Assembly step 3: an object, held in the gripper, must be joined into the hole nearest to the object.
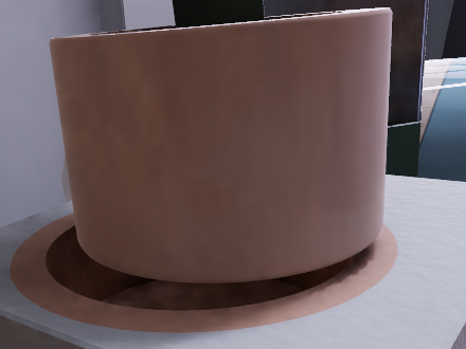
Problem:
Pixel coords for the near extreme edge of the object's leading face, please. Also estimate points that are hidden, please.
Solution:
x=233, y=283
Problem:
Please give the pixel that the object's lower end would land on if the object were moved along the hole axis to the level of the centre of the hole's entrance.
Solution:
x=226, y=234
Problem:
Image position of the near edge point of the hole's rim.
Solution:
x=198, y=310
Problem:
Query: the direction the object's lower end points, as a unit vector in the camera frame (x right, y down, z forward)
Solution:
[0.09, 0.94, 0.33]
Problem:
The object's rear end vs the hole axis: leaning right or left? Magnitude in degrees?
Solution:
Left, 0.5°
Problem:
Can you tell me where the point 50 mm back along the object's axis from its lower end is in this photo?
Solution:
x=215, y=23
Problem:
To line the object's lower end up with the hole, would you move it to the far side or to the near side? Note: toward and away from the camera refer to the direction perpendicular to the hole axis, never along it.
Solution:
Near side
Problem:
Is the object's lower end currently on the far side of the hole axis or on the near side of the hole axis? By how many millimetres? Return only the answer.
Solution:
Far side, 1.7 mm
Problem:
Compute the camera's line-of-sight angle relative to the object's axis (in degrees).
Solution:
70.8°
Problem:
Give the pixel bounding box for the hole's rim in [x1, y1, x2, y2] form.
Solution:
[45, 194, 358, 310]
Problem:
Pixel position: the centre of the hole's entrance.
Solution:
x=198, y=238
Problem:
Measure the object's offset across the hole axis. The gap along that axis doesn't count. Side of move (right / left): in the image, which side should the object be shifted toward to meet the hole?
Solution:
Left
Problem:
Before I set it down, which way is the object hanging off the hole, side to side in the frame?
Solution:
Right
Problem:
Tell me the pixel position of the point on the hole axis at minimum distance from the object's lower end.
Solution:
x=197, y=223
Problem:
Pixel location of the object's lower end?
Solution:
x=225, y=220
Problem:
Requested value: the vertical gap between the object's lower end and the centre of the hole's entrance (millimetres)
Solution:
4.2 mm
